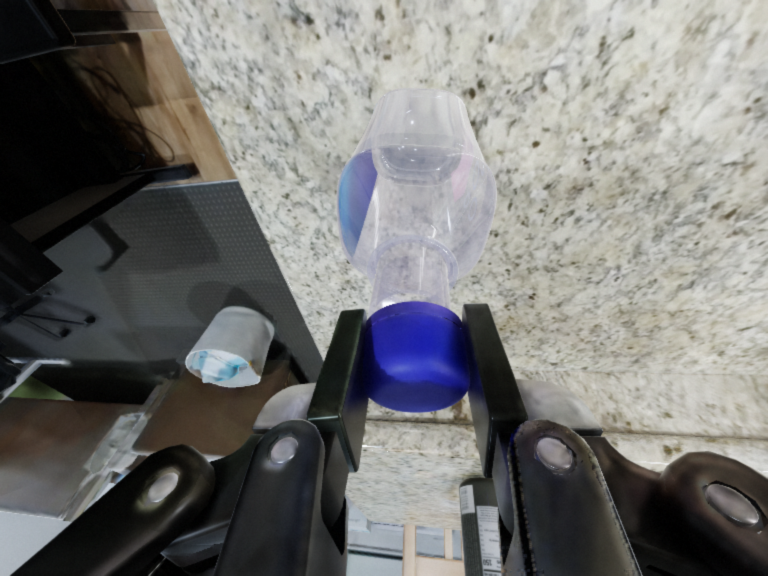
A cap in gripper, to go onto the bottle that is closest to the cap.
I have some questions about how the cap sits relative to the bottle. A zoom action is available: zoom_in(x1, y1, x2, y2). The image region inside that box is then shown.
zoom_in(300, 270, 470, 440)
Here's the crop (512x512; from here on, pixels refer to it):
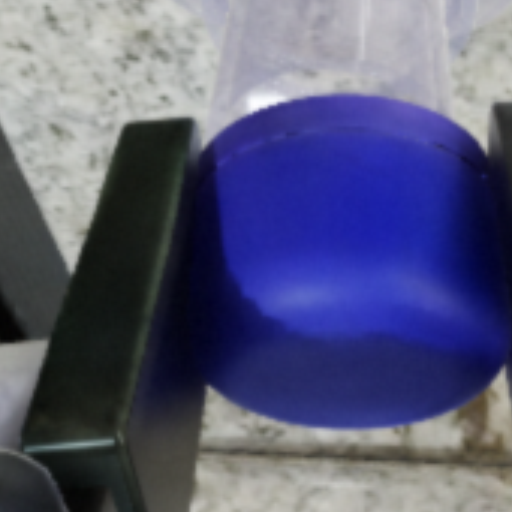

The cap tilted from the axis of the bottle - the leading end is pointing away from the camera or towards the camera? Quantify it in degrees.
towards, 4 degrees

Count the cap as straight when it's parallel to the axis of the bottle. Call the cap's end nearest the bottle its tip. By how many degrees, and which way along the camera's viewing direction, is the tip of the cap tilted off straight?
4° toward the camera

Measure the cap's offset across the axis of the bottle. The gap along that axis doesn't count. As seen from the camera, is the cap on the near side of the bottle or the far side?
far

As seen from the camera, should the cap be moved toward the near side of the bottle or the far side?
near

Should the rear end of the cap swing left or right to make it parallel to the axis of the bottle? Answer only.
left

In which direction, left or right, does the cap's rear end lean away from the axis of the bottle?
right

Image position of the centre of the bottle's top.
(329,145)

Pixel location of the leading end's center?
(340,187)

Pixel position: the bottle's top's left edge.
(204,138)

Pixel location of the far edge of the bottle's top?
(326,221)

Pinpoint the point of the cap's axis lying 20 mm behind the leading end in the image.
(347,378)

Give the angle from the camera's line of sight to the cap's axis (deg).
56 degrees

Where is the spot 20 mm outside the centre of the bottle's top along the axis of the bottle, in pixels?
(319,325)

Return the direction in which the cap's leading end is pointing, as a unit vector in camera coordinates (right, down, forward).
[0.04, -0.74, 0.67]

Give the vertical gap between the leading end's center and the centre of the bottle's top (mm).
1 mm

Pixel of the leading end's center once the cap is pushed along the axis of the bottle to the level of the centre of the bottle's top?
(340,176)

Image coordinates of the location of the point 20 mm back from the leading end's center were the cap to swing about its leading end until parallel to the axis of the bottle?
(333,369)
